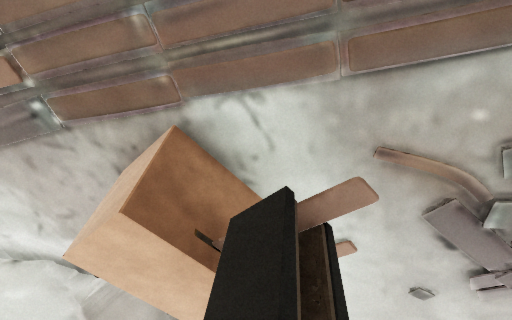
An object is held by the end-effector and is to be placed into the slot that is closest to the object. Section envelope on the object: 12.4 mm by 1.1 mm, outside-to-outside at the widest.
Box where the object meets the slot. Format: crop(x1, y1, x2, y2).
crop(170, 210, 270, 310)
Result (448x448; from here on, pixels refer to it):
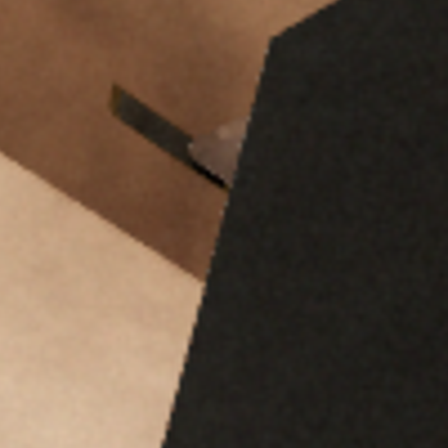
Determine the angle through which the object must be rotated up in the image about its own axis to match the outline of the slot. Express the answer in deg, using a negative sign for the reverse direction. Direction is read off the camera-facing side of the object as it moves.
1
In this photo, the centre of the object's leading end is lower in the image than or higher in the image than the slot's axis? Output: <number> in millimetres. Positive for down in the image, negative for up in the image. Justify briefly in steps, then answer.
Leading end at (230, 183), slot at (175, 141)
Gap along the axis ≈ 2.2 mm
Pushed straight in, it lands at (214, 191)
Its miss has a component of 61.9 px down in the image
Scale that way ≈ 11.2 px/mm
Offset = 61.9 / 11.2 = 5.5 mm
So: 5.5
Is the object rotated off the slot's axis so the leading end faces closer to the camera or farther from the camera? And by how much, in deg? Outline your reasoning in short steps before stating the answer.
If it were straight, the object would be seen about 46° from end-on
It's seen about 44° from end-on
Its back end leans 46 - 44 = 2° closer to the camera, so its leading end points farther from the camera
So: 2° farther
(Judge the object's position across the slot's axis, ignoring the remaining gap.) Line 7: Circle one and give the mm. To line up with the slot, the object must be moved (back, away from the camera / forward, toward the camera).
Forward, toward the camera, 1.9 mm
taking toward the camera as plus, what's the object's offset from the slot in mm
-1.9 mm
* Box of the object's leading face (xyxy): [182, 148, 278, 216]
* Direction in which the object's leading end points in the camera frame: [-0.72, 0.44, 0.54]
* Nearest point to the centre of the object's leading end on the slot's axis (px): (191, 133)
